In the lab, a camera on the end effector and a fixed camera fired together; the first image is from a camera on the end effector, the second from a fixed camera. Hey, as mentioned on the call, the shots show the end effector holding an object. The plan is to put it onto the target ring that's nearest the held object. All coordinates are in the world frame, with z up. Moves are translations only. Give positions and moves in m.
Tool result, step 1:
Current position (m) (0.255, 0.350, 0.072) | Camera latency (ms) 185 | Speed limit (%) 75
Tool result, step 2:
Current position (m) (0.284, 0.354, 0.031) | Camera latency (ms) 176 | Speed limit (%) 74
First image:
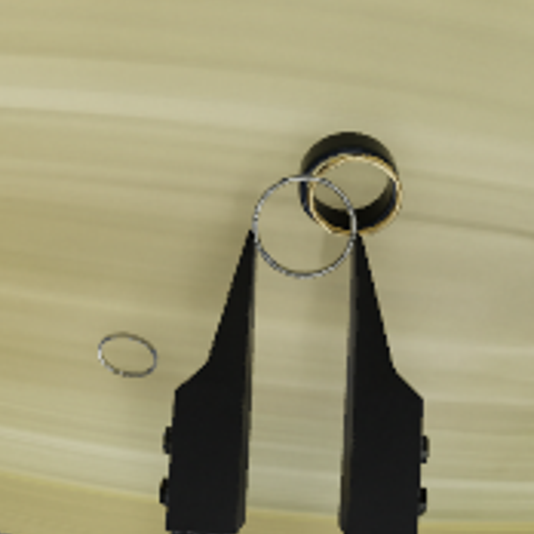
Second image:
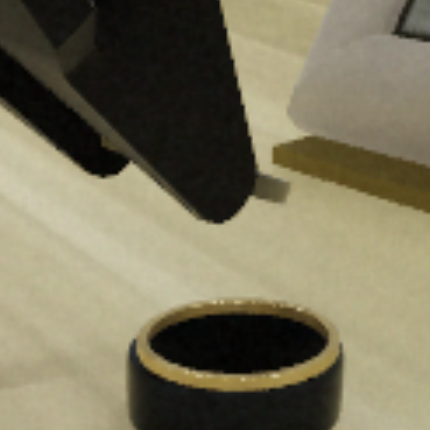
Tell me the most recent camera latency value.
176 ms

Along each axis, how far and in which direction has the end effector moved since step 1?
(0.029, 0.004, -0.041)
